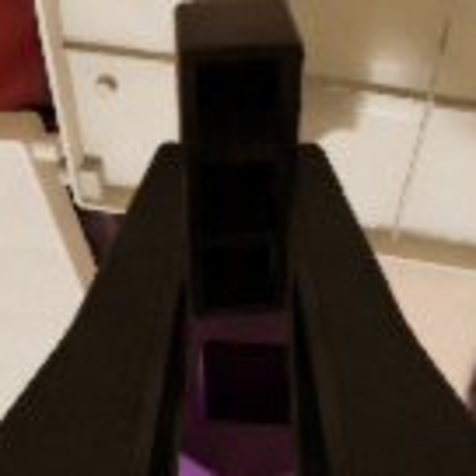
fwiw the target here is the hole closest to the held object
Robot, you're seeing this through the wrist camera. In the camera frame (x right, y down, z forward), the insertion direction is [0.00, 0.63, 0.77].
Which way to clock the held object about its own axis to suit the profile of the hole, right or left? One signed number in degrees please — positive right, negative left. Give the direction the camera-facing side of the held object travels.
-11
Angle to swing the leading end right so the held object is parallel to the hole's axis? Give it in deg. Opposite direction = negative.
0
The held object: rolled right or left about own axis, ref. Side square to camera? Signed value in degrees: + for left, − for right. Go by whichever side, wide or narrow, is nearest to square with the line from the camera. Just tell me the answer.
-7
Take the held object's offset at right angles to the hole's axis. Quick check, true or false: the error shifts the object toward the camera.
False
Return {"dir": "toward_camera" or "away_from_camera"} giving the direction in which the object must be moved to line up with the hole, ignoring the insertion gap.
{"dir": "toward_camera"}
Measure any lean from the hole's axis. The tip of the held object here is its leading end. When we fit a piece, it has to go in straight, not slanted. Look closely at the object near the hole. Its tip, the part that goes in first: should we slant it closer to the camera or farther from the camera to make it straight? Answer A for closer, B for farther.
B
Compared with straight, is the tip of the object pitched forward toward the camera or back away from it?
The tip is pitched forward toward the camera.
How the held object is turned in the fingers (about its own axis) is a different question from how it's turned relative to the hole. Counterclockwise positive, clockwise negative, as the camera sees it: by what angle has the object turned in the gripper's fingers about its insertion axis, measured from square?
7°
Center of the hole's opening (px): (249, 381)
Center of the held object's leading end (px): (234, 287)
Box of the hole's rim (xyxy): [192, 338, 304, 425]
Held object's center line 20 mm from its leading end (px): (235, 182)
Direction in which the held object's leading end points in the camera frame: [-0.01, 0.74, 0.68]
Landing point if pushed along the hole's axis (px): (234, 372)
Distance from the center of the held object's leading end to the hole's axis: 3.1 mm
